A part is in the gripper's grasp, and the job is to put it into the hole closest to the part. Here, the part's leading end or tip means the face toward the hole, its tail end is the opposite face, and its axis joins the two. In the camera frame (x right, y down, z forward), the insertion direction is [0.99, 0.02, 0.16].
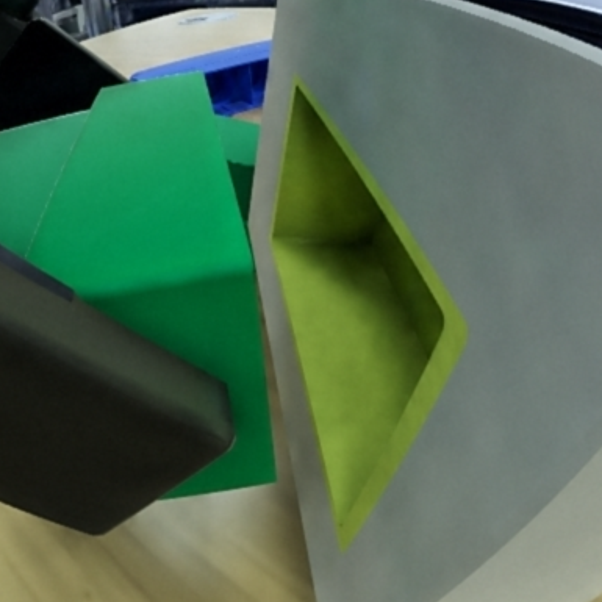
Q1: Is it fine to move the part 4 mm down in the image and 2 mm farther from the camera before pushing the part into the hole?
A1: No. Swing the part's tail end 11° up in the image and 4° closer to the camera, pivoting on its leading end. Then make that move, and slide it straight in.
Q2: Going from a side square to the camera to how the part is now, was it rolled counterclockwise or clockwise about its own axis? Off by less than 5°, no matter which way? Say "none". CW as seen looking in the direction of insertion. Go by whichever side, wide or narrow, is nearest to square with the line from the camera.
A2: Clockwise
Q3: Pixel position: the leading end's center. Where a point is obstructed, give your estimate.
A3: [230, 227]
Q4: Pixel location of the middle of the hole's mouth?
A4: [317, 260]
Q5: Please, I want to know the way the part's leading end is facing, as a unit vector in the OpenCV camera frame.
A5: [0.98, -0.16, 0.06]
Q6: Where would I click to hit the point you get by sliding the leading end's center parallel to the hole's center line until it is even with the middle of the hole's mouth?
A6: [322, 231]
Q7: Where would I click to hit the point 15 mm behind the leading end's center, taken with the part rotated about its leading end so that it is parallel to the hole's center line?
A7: [122, 224]
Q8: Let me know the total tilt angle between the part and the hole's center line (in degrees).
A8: 12
